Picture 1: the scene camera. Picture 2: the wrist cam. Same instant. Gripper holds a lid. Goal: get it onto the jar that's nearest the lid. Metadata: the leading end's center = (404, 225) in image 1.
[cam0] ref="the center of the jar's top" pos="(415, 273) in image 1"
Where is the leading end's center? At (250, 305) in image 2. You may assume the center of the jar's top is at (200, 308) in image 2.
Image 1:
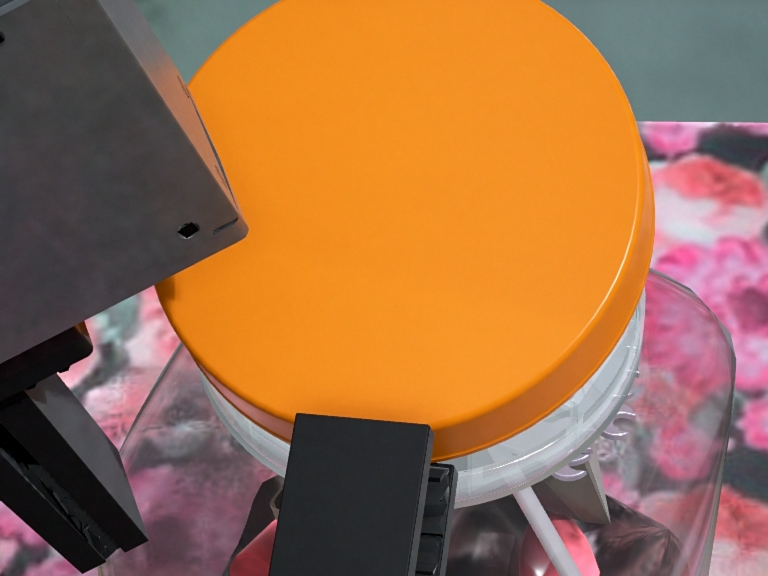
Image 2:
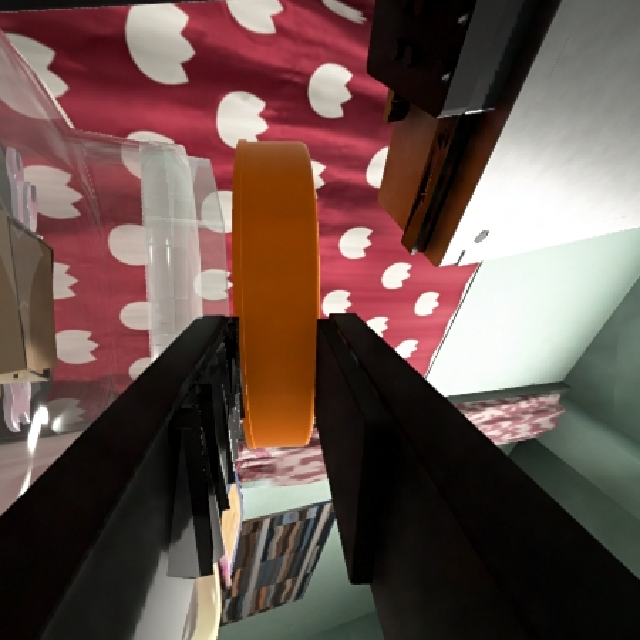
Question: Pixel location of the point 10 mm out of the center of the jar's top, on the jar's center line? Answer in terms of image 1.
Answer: (414, 246)
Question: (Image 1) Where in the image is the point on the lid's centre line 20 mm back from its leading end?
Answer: (388, 191)
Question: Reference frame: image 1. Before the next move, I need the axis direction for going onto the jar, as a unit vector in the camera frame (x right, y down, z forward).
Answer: [0.04, 0.63, 0.78]
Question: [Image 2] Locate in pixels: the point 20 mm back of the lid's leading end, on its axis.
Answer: (298, 304)
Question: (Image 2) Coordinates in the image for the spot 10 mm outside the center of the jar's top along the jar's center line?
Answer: (225, 307)
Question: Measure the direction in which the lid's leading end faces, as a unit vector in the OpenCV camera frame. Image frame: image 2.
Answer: [-1.00, 0.02, -0.01]
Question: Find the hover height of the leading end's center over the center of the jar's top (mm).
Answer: 19.6 mm
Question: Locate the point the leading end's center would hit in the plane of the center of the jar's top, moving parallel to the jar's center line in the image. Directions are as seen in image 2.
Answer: (201, 305)
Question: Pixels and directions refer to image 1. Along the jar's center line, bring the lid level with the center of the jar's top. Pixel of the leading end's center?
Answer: (407, 279)
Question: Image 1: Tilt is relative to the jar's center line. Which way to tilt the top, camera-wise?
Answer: Away from the camera.
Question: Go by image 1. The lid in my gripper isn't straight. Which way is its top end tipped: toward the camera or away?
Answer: Toward the camera.
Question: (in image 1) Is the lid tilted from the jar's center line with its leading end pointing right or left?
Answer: right
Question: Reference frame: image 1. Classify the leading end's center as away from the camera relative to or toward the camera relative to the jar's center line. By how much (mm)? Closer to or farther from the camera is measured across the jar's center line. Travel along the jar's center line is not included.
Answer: toward, 1.6 mm
